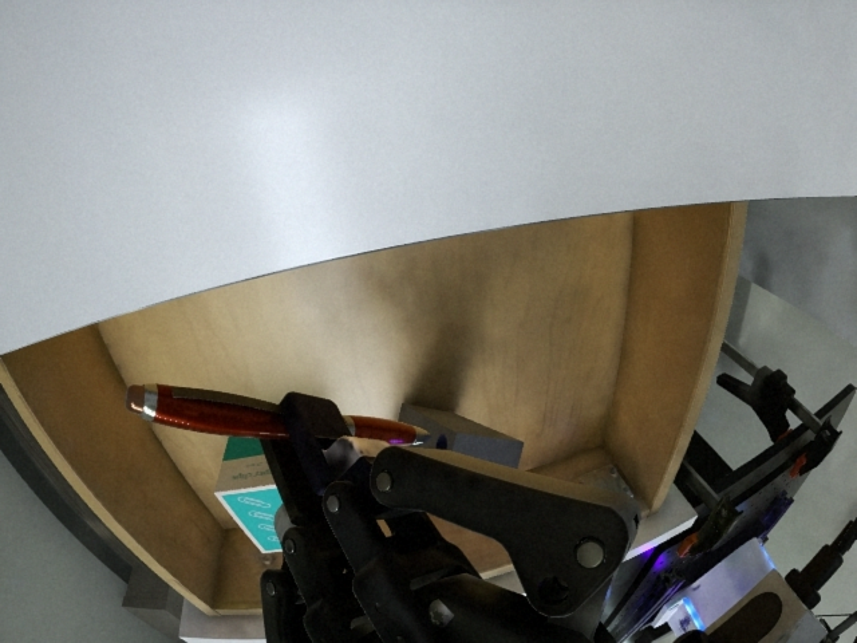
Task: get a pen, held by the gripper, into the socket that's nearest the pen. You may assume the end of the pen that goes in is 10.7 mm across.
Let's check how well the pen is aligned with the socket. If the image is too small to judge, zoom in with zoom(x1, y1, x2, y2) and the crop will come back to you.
zoom(350, 350, 490, 490)
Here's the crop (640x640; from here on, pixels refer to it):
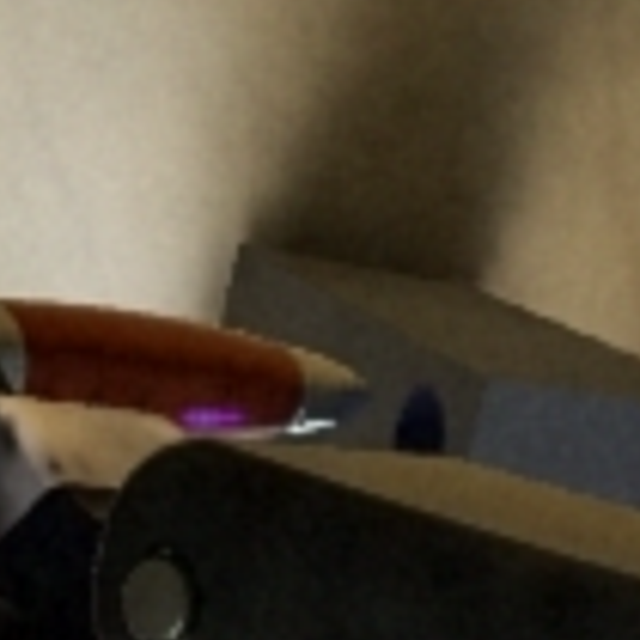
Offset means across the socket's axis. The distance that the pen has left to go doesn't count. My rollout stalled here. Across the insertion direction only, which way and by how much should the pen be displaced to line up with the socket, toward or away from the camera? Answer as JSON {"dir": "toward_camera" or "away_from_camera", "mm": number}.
{"dir": "away_from_camera", "mm": 2}
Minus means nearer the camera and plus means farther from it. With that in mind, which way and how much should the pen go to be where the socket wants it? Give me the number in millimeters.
+2 mm
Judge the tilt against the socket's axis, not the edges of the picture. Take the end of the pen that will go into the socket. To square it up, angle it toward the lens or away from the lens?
Toward the lens
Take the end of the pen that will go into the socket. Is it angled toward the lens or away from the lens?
Away from the lens
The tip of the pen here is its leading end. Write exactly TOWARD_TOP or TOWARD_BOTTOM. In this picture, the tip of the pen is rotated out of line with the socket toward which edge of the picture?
TOWARD_TOP
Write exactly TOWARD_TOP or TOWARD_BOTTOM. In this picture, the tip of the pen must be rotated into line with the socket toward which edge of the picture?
TOWARD_BOTTOM
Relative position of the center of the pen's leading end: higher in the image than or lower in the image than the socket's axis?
higher
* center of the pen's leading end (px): x=357, y=395
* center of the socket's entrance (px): x=417, y=443
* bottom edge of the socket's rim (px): x=408, y=498
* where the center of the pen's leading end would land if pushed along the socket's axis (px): x=432, y=407
